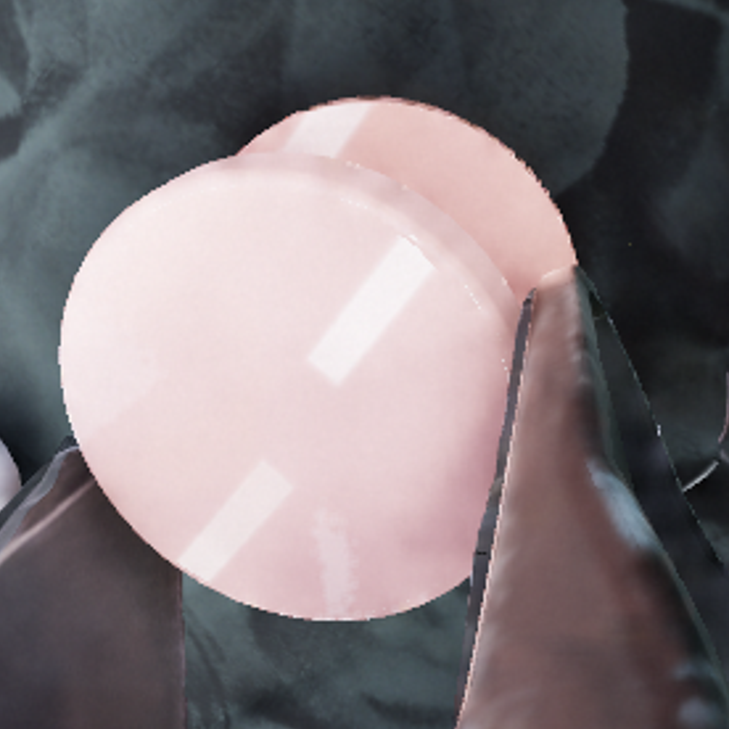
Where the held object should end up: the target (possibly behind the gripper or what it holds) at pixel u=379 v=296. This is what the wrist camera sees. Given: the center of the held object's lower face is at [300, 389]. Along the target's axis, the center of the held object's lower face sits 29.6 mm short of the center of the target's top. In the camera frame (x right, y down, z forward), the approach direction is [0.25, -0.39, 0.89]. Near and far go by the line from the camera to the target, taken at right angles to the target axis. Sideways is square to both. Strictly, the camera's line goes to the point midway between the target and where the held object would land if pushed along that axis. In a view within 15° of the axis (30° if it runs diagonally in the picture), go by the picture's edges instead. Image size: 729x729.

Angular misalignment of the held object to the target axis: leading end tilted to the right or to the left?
right
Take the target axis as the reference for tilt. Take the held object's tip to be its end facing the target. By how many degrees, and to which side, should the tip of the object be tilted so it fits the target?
5° to the left
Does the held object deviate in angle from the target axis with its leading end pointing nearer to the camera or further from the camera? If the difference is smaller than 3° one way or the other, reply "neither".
neither
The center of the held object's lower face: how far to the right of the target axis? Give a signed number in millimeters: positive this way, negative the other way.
-3.3
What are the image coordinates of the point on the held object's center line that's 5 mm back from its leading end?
[285, 409]
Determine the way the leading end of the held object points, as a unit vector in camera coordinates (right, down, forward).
[0.31, -0.34, 0.89]
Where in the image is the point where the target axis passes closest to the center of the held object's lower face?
[326, 400]
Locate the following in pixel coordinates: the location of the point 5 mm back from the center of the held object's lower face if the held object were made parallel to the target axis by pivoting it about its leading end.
[288, 411]
